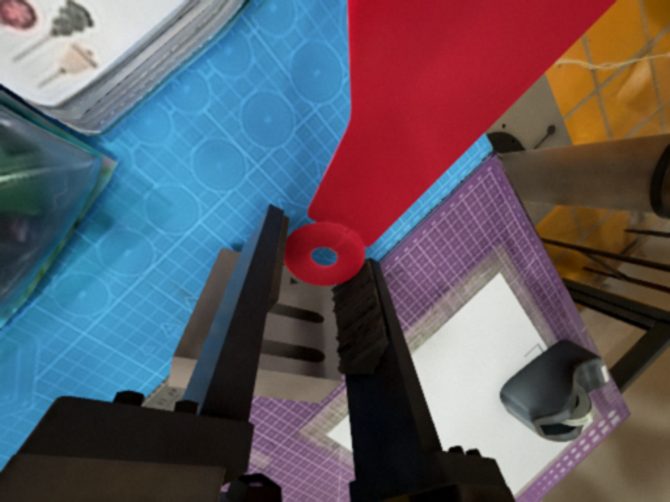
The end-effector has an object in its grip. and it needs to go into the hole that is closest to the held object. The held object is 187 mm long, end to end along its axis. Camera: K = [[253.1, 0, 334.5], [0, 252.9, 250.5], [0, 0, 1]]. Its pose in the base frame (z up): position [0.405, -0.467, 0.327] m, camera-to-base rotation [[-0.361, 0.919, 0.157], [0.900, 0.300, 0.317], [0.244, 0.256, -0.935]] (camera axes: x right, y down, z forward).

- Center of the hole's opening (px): [290, 311]
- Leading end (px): [309, 283]
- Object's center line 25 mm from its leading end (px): [330, 246]
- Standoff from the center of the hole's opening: 23.3 mm
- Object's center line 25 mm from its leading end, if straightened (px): [329, 248]
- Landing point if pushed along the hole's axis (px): [293, 309]
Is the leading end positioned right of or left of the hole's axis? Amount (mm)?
0.8 mm right
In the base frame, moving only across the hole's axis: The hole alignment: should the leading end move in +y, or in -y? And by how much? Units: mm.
1.5 mm -y
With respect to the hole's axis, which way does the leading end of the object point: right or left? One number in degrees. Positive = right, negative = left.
0
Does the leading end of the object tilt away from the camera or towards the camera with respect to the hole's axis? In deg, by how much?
3° towards
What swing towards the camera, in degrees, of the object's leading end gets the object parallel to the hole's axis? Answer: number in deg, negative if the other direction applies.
-3
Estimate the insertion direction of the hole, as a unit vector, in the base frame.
[0.89, 0.00, -0.46]
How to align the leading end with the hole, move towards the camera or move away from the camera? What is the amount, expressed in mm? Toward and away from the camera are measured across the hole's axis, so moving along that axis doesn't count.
2.2 mm towards
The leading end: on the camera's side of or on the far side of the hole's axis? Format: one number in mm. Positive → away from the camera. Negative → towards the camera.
2.2
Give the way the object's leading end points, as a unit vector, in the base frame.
[0.91, -0.02, -0.41]
